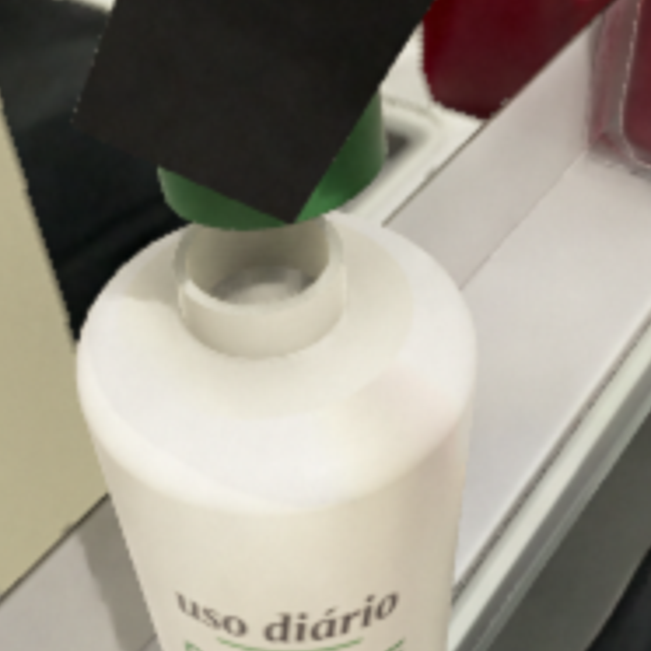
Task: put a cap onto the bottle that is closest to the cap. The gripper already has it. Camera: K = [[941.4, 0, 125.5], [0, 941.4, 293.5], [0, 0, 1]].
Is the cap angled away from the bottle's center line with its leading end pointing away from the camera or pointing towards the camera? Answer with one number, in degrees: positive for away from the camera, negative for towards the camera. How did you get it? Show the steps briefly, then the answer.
Leading end at [272, 166]
10 mm back along its center line: [260, 105]
If it were straight, that would be at [267, 108]
The difference has a component of 4.6 px away from the camera
At about 4.09 px/mm, that's 4.6 / 4.09 = 1.1 mm
Its upper end leans asin(1.1 / 10) = 6° that way, so its leading end points towards the camera
Answer: -6

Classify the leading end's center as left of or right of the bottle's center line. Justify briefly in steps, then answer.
Leading end at [272, 166], bottle at [256, 253]
Gap along the axis ≈ 14.5 mm
Pushed straight on, it lands at [279, 242]
Its miss has a component of 23.9 px right
Scale that way ≈ 6.58 px/mm
Offset = 23.9 / 6.58 = 3.6 mm
Answer: Right

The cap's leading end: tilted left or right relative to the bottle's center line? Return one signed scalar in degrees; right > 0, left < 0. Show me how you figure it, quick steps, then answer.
Leading end at [272, 166]
10 mm back along its center line: [260, 105]
If it were straight, that would be at [267, 108]
The difference has a component of 6.7 px left
At about 7.4 px/mm, that's 6.7 / 7.4 = 0.9 mm
Its upper end leans asin(0.9 / 10) = 5° that way, so its leading end points right
Answer: 5

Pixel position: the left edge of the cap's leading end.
[164, 188]

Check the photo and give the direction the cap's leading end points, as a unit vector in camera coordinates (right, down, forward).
[0.26, 0.77, 0.58]
